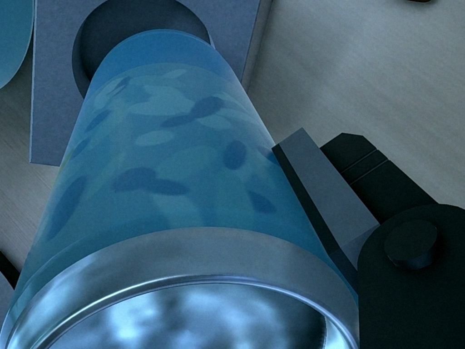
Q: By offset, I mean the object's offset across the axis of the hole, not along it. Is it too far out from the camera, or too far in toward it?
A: Too far out from the camera, 5 mm.
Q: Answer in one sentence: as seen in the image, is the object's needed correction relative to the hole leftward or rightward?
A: Its needed correction is leftward.
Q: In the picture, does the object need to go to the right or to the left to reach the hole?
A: It needs to go to the left.
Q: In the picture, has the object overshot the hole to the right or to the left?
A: It has overshot to the right.
